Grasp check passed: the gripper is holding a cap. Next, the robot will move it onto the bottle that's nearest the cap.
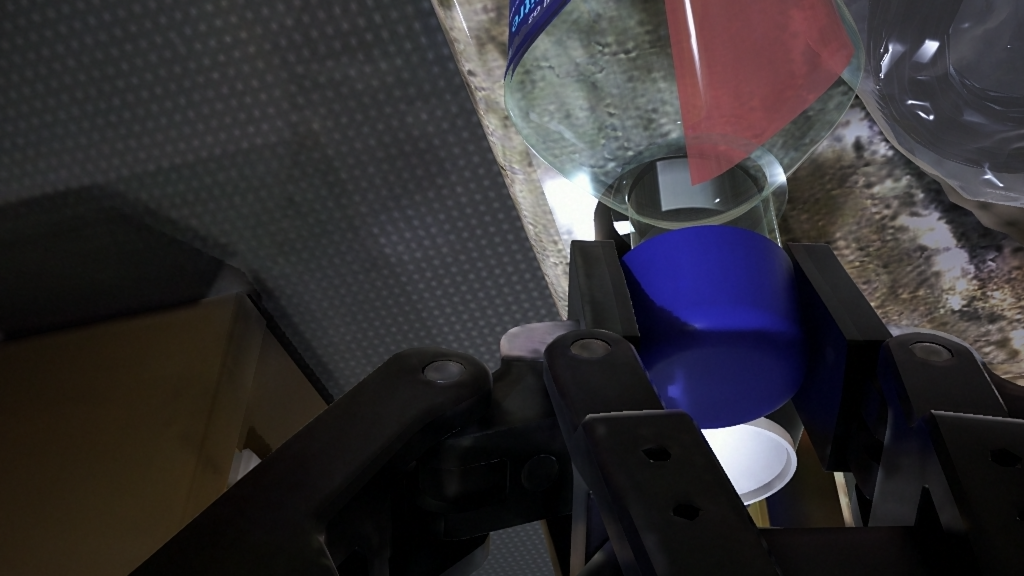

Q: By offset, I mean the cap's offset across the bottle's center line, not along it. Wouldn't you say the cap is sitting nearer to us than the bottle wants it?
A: Yes
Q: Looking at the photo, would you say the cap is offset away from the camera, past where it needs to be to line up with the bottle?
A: No
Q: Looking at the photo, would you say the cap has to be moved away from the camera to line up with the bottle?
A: Yes
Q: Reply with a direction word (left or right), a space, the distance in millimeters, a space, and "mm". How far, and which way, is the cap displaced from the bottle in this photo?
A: left 2.1 mm
